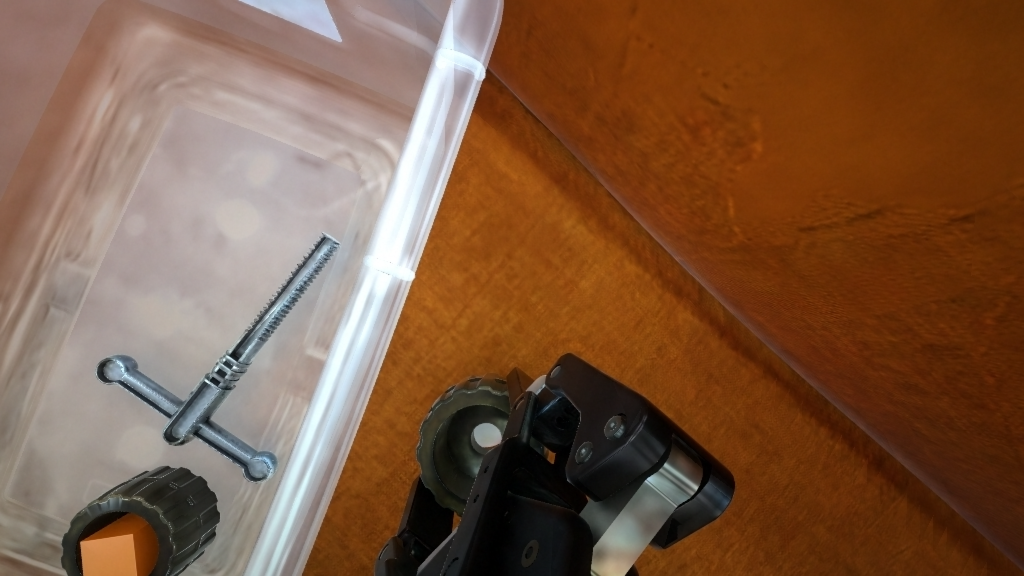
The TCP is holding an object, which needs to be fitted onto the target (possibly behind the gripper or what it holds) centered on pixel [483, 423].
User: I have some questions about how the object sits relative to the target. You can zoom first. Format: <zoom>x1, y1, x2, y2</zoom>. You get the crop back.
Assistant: <zoom>350, 310, 560, 520</zoom>
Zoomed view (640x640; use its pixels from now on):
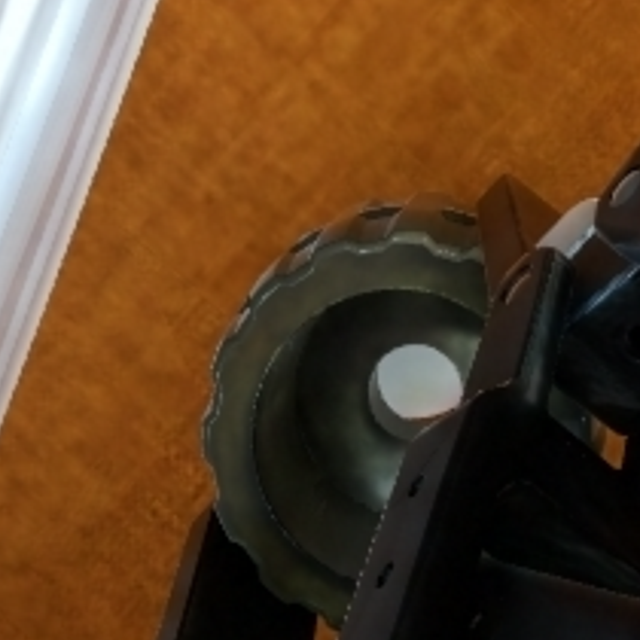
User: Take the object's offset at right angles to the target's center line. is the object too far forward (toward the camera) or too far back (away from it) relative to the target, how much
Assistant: too far back, 2.1 mm
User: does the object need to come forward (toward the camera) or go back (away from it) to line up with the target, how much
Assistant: forward, 2.1 mm
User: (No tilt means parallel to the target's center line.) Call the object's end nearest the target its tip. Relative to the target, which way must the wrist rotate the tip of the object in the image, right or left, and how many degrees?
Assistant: Left, 4.9 degrees
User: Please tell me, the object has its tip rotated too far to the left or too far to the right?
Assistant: Too far to the right.
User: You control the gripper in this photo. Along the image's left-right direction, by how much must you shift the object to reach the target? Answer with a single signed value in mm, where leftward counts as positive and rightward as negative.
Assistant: +3.5 mm
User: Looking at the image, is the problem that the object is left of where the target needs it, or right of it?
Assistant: It's right of it.
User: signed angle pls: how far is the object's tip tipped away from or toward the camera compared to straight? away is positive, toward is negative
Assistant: +3.8°
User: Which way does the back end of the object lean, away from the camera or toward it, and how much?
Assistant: Toward the camera, 3.8 degrees.
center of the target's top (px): (406, 347)
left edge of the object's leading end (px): (246, 344)
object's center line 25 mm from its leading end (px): (401, 426)
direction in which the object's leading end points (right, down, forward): [0.06, 0.07, 1.00]
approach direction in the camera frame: [-0.01, 0.00, 1.00]
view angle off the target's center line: 20.1°
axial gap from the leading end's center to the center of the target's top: 0.55 cm
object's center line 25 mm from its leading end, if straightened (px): (414, 440)
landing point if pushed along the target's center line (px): (424, 362)
